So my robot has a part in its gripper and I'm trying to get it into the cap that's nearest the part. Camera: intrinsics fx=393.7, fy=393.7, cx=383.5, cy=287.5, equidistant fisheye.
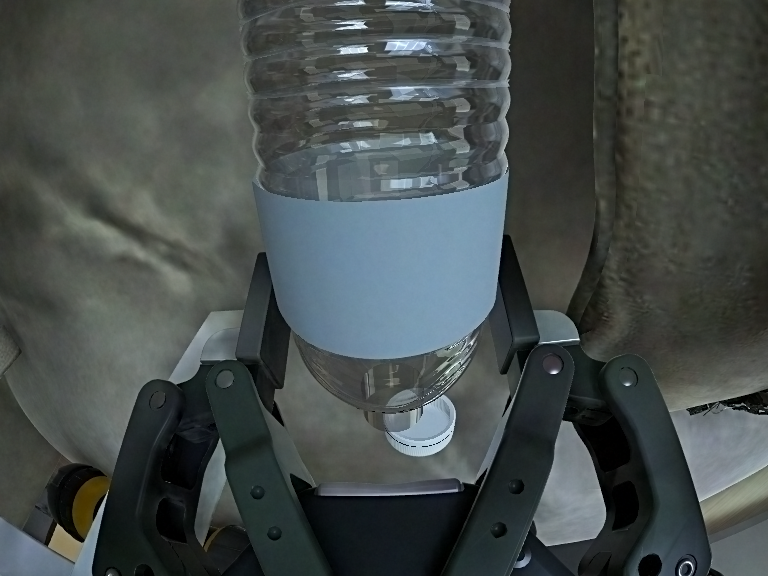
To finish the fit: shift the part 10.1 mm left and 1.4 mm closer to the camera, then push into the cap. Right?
No. That move goes the wrong way. Shift the part 10.1 mm right and 1.4 mm closer to the camera. Then slide it straight in.
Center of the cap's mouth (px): x=419, y=413
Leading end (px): x=393, y=408
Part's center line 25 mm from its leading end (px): x=390, y=362
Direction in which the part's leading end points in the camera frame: [0.05, 0.85, 0.53]
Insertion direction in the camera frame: [0.05, 0.85, 0.53]
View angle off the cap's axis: 39.5°
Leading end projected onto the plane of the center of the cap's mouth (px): x=393, y=411
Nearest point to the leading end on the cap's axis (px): x=419, y=411
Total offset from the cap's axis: 10.2 mm
